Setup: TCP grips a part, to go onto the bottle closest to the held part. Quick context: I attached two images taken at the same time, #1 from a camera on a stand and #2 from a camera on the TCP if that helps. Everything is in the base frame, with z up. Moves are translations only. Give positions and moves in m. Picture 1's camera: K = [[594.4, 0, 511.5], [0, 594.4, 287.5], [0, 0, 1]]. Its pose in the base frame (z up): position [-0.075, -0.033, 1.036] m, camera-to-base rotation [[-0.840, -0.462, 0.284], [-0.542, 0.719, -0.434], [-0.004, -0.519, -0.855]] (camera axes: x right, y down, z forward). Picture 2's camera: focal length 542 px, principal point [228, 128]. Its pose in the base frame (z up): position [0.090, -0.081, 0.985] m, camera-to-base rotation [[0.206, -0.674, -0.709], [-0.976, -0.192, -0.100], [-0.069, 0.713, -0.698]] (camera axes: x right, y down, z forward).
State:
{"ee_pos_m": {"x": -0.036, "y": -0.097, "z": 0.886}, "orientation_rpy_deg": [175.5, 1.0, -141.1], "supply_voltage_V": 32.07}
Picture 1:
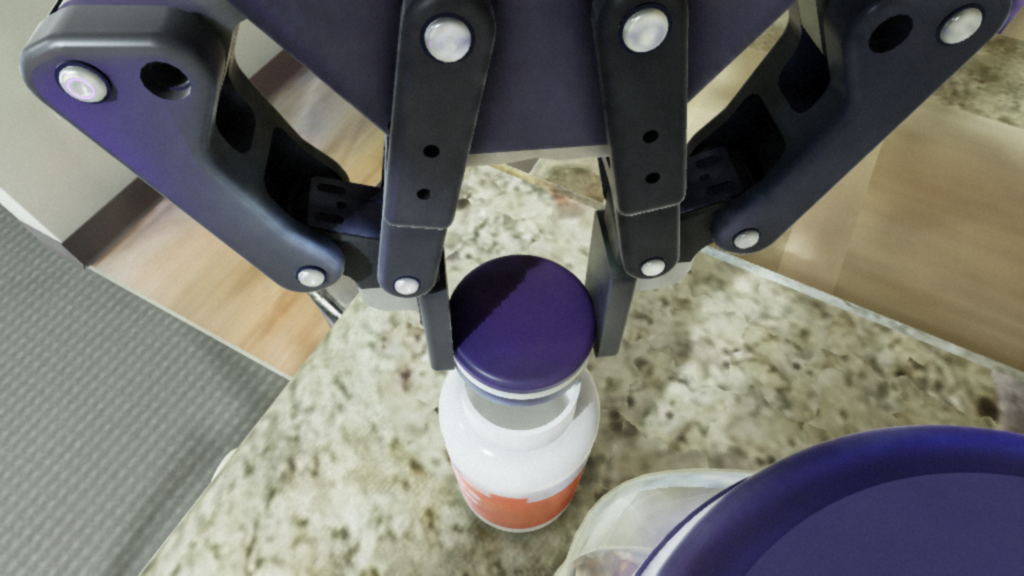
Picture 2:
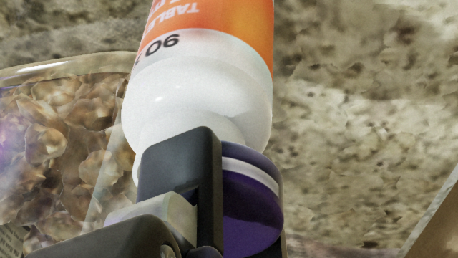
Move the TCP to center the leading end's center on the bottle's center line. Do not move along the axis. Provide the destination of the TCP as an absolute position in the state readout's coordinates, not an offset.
{"x": -0.041, "y": -0.089, "z": 0.886}
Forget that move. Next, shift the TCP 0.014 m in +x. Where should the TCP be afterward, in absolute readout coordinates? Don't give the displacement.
{"x": -0.022, "y": -0.097, "z": 0.886}
